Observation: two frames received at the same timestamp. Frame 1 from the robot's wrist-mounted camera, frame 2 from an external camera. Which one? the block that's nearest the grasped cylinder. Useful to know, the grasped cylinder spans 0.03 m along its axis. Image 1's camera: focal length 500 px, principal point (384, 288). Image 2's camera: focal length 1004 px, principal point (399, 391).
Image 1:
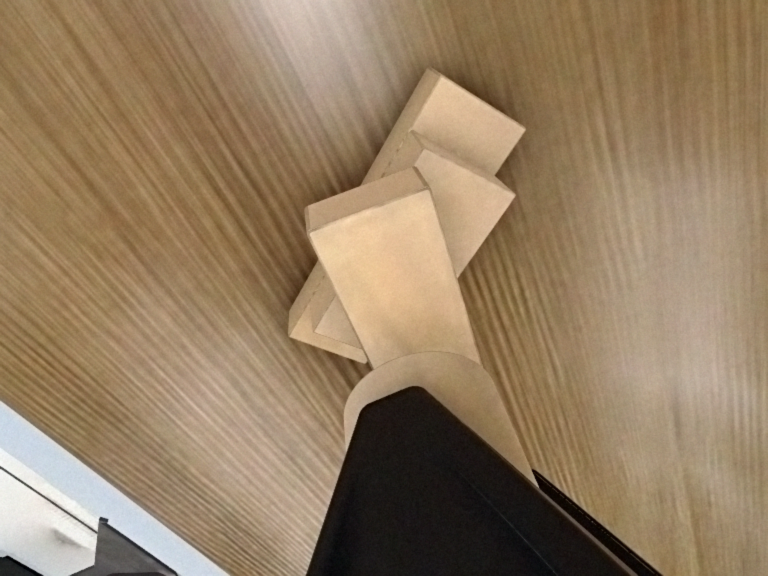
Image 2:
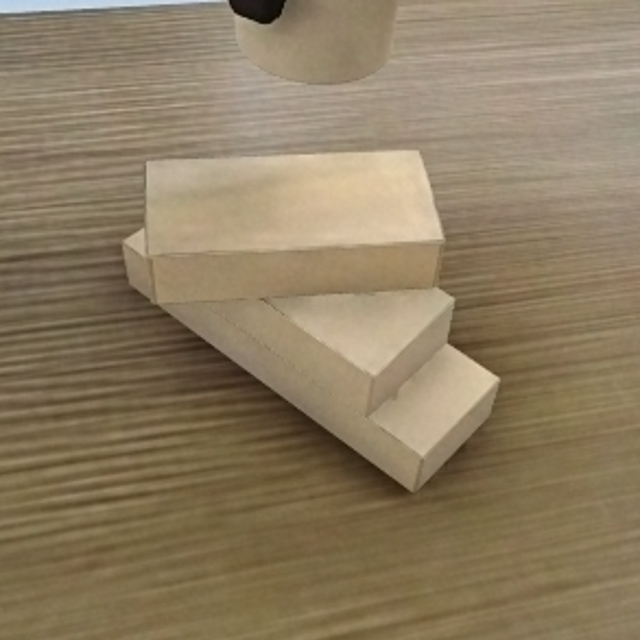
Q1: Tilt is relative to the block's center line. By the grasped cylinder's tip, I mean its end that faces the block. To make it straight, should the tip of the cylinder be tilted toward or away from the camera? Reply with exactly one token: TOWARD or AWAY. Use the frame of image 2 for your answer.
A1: AWAY
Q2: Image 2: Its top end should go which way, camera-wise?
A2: Toward the camera.
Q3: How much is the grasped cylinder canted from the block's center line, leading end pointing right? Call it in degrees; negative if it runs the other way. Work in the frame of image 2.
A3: 0
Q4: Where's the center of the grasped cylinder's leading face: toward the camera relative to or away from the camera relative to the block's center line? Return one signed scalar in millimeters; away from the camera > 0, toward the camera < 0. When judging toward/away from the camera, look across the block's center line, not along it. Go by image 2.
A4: 4.1
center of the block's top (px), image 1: (406, 310)
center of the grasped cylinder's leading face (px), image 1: (420, 408)
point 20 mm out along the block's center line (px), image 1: (424, 362)
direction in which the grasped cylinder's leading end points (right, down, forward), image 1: [-0.12, -0.54, 0.83]
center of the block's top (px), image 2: (293, 198)
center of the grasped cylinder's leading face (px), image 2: (314, 39)
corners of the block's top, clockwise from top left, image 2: (143, 156), (422, 149), (448, 242), (145, 255)
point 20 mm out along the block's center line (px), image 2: (295, 121)
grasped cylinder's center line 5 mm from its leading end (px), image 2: (315, 14)
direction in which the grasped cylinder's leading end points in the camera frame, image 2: [-0.10, 0.63, 0.77]
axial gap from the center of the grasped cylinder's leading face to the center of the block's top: 35.5 mm
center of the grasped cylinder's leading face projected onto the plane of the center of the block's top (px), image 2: (308, 186)
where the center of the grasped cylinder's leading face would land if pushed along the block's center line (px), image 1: (389, 305)
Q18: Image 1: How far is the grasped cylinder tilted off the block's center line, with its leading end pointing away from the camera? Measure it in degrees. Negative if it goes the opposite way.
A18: 0
